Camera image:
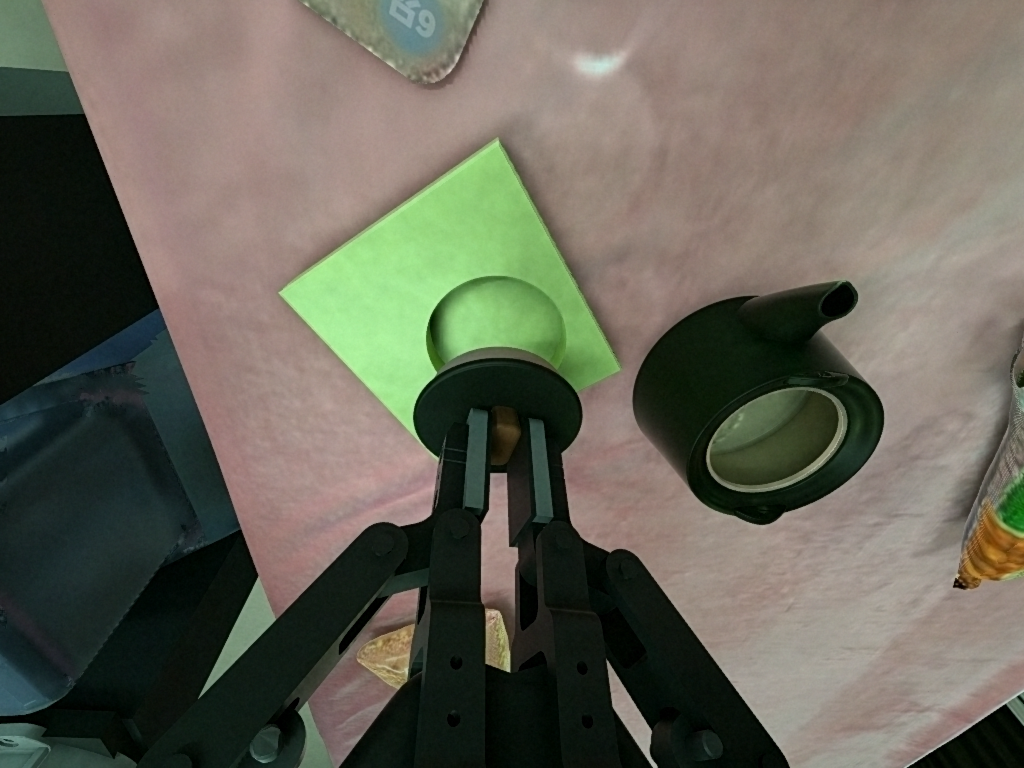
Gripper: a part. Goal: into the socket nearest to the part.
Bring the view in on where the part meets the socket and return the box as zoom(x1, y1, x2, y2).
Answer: zoom(330, 170, 610, 450)
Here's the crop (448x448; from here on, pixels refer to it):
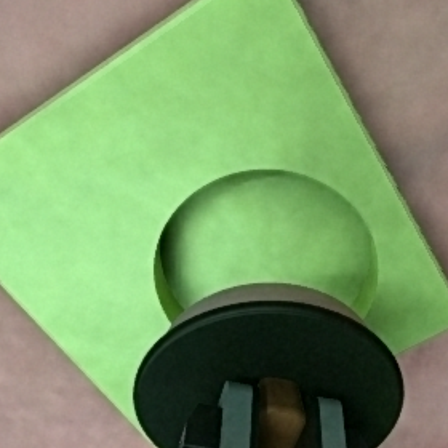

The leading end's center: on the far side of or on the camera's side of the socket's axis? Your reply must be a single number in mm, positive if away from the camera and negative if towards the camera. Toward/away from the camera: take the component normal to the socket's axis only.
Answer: 5

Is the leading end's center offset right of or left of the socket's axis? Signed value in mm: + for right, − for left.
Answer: 0

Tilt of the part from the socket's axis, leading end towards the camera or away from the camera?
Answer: Towards

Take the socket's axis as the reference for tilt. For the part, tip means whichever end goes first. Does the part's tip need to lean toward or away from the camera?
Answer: It needs to lean away from the camera.

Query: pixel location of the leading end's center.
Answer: (268, 364)

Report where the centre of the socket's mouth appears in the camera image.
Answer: (266, 278)

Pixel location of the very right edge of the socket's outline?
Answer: (378, 275)

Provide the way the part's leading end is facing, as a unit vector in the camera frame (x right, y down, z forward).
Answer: [-0.03, -0.70, 0.72]

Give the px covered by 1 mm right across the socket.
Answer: 3.6

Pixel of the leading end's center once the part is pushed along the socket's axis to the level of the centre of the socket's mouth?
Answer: (267, 293)

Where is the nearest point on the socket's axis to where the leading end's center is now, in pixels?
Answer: (268, 347)

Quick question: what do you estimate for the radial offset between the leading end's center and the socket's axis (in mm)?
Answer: 5 mm
